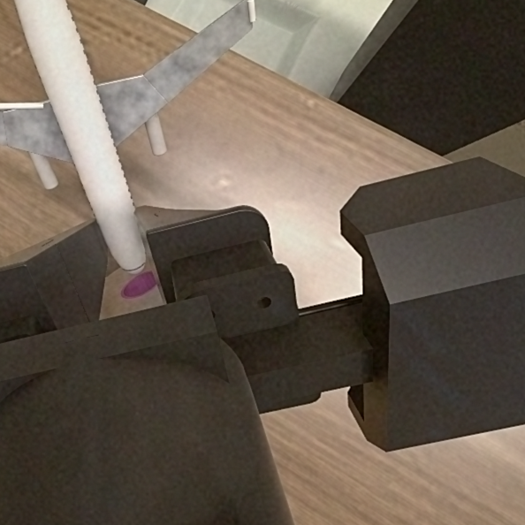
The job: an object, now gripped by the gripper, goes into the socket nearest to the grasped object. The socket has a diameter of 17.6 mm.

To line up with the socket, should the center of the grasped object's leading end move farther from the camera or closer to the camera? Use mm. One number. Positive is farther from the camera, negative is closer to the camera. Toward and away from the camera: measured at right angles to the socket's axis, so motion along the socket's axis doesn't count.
-4.4
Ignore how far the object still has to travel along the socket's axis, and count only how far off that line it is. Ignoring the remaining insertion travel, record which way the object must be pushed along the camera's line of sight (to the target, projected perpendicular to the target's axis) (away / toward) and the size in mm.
Toward, 4.4 mm
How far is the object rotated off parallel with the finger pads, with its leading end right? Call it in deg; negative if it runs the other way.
1
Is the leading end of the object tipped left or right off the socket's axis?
left
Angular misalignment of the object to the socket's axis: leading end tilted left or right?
left
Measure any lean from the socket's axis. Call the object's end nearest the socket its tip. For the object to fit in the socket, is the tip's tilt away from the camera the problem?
Yes
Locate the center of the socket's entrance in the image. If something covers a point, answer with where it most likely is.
(141, 283)
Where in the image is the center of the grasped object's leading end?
(136, 272)
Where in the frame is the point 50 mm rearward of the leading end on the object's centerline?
(100, 173)
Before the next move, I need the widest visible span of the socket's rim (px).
41 px
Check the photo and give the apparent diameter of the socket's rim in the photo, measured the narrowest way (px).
17 px
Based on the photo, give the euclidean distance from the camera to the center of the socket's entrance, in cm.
18.6 cm
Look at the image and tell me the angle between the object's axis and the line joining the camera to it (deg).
50 deg
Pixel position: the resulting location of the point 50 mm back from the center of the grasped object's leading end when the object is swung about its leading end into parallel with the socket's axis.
(81, 169)
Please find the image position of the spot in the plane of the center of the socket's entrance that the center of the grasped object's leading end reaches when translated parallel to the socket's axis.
(140, 279)
